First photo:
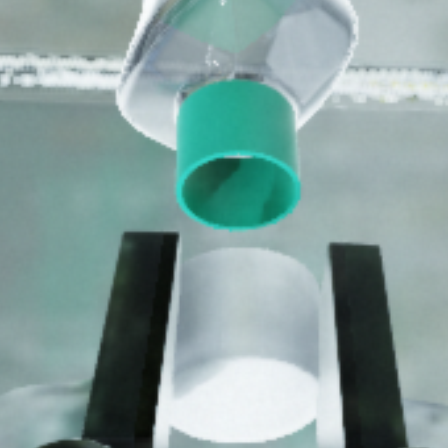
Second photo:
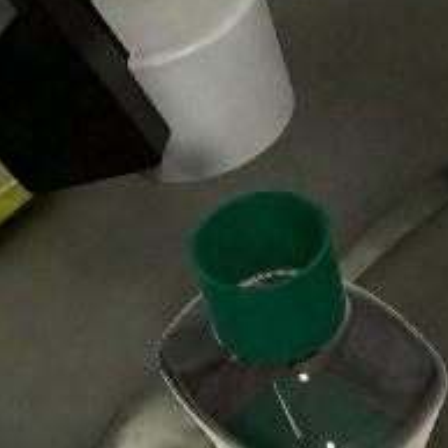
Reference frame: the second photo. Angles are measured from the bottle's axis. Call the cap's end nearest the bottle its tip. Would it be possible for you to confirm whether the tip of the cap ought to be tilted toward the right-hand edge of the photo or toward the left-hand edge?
It ought to be tilted toward the left-hand edge.
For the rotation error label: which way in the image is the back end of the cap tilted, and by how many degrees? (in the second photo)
Left, 3°
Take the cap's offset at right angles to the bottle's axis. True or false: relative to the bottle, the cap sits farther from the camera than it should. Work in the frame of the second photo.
True
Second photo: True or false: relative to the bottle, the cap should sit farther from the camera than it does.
False
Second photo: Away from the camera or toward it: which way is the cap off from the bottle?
away
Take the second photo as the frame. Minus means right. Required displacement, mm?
-2.8 mm
